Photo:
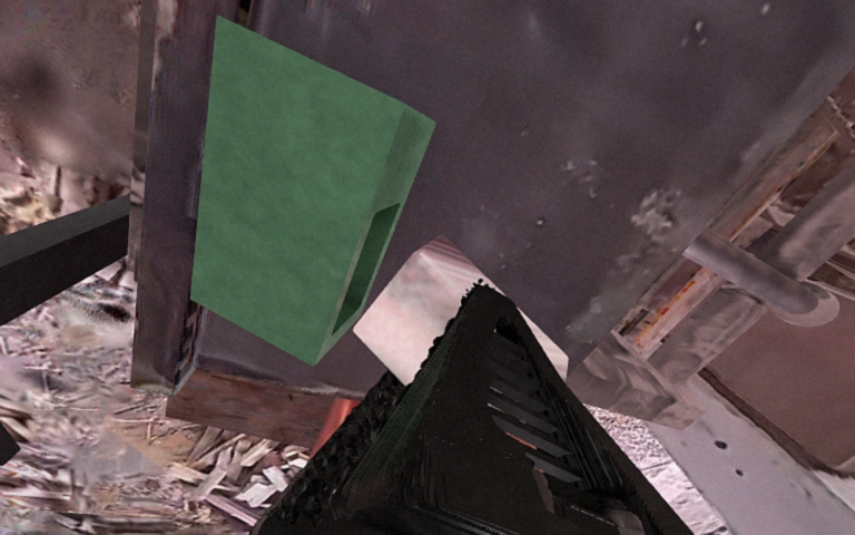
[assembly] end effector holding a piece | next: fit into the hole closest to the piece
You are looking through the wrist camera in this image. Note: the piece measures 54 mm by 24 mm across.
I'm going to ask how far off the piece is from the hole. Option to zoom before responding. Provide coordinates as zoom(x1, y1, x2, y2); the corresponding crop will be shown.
zoom(260, 90, 530, 360)
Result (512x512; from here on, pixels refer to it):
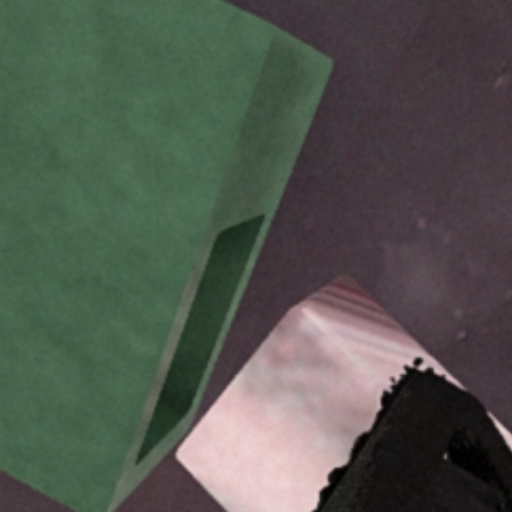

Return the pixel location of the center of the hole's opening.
[200, 339]

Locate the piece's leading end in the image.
[254, 367]

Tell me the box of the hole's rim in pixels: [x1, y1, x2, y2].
[132, 212, 266, 469]

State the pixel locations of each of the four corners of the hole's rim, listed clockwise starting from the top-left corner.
[217, 232], [266, 212], [188, 412], [132, 469]

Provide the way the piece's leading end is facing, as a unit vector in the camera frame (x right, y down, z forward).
[-0.71, -0.70, 0.08]

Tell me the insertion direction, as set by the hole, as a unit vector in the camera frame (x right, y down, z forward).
[-0.89, -0.45, 0.06]

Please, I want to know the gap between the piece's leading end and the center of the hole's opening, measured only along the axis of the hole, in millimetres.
14

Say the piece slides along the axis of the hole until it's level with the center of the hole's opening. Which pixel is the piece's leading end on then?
[199, 339]

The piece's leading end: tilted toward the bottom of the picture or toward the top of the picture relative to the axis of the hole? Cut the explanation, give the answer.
up

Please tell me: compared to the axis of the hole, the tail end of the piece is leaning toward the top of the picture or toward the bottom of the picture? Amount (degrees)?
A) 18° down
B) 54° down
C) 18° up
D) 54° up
A

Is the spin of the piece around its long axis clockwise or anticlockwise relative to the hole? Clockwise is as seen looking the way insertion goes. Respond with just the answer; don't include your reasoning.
anticlockwise

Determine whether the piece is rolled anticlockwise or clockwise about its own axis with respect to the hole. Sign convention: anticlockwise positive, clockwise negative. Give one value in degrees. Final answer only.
11

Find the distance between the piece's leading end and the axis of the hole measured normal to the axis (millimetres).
1
